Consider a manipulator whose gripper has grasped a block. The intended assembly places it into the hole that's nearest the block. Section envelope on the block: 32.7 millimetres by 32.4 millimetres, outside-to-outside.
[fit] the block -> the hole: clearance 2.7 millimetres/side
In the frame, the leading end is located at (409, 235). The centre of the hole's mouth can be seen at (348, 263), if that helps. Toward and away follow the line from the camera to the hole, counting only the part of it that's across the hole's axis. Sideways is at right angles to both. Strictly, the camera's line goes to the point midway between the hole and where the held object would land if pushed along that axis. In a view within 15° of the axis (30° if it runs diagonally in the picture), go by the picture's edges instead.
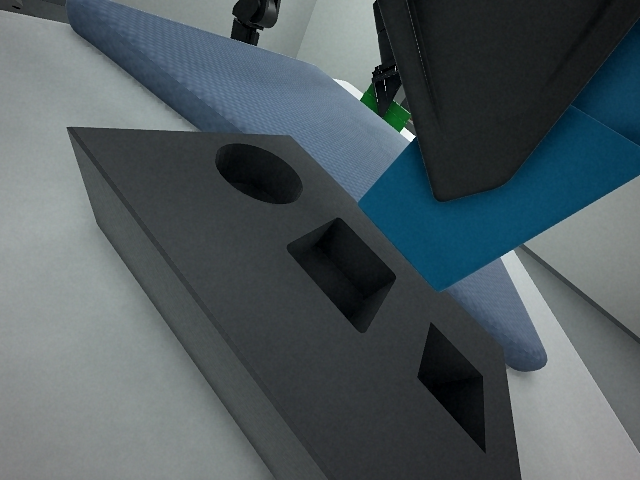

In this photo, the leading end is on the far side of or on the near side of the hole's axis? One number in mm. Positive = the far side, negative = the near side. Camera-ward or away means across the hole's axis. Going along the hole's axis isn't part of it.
5.0
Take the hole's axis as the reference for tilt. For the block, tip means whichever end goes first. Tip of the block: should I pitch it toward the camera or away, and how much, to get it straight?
Away, 5°
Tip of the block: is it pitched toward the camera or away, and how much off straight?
Toward, 5°
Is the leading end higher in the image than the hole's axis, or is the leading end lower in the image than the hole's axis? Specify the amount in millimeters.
6.1 mm lower
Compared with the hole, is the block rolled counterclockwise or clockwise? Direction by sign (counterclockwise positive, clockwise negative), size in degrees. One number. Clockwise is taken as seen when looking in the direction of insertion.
-9
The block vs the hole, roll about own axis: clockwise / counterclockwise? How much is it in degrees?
9 deg clockwise
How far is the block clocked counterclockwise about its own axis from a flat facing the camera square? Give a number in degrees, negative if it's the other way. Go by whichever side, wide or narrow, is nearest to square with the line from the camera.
-3
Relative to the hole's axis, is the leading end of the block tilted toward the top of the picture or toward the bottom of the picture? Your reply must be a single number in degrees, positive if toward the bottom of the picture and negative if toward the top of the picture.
1
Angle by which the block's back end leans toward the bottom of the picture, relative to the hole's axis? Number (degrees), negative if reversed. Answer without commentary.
-1
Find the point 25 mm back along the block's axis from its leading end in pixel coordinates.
(484, 172)
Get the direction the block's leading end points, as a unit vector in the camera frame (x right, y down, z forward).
[-0.52, 0.63, 0.57]
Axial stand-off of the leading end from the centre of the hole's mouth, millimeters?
23.6 mm
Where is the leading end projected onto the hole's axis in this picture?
(391, 225)
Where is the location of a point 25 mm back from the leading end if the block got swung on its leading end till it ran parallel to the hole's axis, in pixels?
(486, 174)
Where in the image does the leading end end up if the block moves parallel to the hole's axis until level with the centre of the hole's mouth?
(364, 270)
